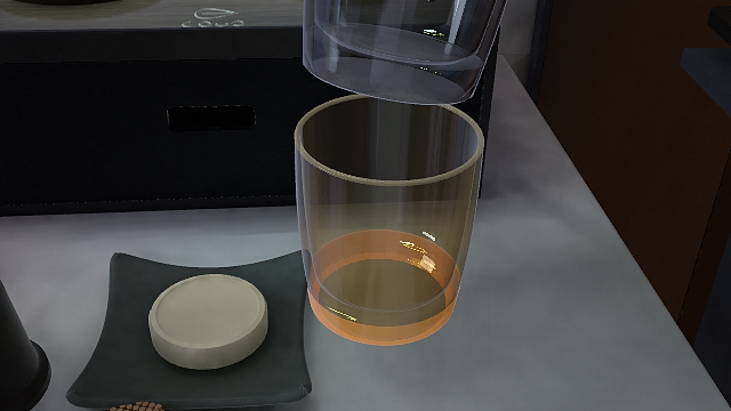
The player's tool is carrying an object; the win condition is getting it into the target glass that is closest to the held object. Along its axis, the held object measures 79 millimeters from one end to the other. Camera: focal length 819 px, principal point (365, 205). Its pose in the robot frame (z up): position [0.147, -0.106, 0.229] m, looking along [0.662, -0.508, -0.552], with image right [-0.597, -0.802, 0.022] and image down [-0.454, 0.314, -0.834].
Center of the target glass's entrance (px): (389, 133)
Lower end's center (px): (387, 80)
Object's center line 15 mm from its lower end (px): (395, 38)
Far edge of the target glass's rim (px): (391, 93)
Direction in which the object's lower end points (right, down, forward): [-0.18, 0.91, 0.37]
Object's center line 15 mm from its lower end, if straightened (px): (389, 40)
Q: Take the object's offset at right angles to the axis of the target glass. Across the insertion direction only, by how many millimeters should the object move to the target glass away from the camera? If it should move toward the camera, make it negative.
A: +3.0 mm
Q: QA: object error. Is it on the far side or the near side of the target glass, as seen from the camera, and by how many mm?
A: Near side, 3.0 mm
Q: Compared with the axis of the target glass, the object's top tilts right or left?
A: Right
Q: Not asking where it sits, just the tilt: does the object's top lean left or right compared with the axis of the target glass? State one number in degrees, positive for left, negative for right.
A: -8
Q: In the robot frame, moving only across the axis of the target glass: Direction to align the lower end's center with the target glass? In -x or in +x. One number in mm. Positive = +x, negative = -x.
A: +1.4
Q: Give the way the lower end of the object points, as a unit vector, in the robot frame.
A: [-0.07, 0.24, -0.97]
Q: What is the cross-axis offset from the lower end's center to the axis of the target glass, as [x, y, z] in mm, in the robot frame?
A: [1.4, -3.0, 0.0]
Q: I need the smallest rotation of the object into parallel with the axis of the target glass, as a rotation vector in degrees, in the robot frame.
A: [-14, -4, 0]
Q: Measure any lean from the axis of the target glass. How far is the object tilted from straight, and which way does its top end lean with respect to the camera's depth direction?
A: 12 degrees, top end away from the camera
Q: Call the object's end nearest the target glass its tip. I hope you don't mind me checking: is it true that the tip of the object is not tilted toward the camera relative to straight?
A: No
